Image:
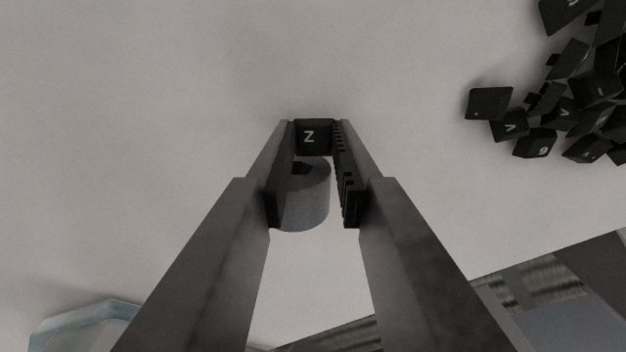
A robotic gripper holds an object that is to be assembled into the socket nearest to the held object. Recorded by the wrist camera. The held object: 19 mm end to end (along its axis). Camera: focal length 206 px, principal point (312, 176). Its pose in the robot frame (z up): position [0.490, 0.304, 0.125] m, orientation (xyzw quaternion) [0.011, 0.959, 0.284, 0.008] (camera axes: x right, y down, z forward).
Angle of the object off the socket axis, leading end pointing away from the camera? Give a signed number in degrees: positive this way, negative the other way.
0
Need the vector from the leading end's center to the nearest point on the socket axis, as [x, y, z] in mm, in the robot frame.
[9.9, -0.2, 4.1]
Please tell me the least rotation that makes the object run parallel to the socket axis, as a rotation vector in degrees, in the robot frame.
[0, 0, 0]
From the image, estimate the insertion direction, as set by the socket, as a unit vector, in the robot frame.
[0.02, 1.00, 0.00]
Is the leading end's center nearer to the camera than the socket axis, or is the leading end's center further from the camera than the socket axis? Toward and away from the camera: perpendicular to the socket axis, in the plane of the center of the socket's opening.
further
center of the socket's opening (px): (293, 167)
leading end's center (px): (314, 157)
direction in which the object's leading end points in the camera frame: [0.01, 0.84, 0.54]
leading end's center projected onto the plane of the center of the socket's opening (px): (314, 163)
